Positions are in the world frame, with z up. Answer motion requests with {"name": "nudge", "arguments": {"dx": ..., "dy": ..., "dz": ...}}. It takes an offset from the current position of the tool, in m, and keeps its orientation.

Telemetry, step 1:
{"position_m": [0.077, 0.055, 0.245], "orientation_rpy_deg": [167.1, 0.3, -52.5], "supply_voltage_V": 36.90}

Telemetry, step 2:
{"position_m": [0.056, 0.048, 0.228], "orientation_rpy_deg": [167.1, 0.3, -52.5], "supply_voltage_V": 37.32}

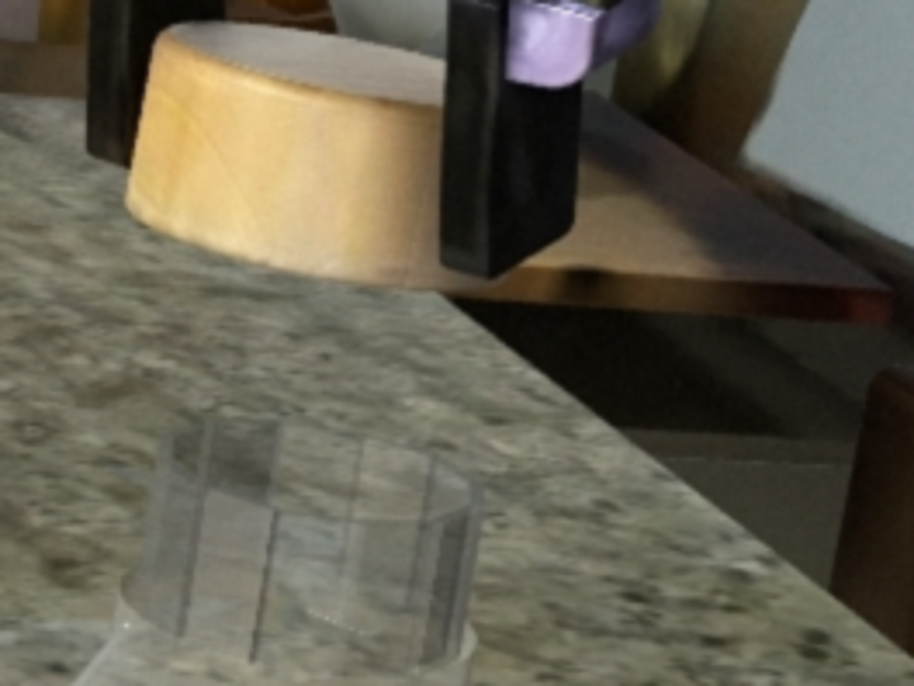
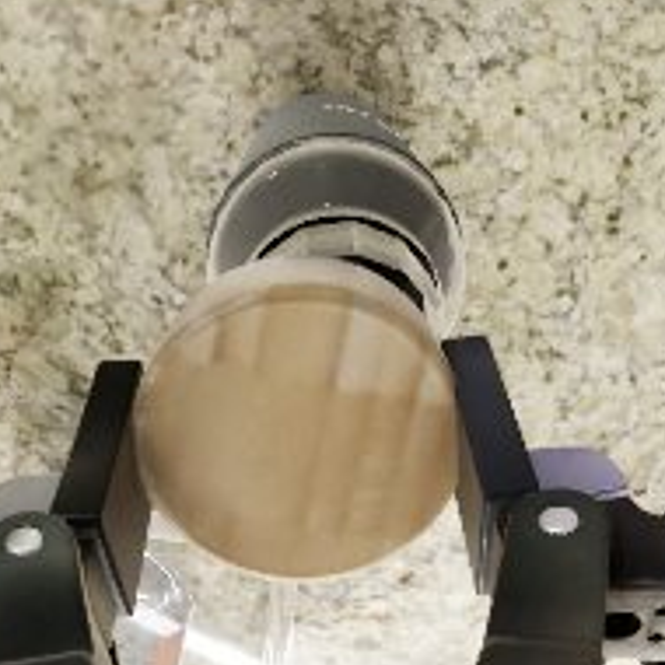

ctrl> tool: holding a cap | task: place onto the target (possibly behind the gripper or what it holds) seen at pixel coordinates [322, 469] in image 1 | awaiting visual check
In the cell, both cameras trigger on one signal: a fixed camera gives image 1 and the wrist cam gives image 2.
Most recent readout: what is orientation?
[167.1, 0.3, -52.5]
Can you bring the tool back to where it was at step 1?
{"name": "nudge", "arguments": {"dx": 0.021, "dy": 0.007, "dz": 0.017}}
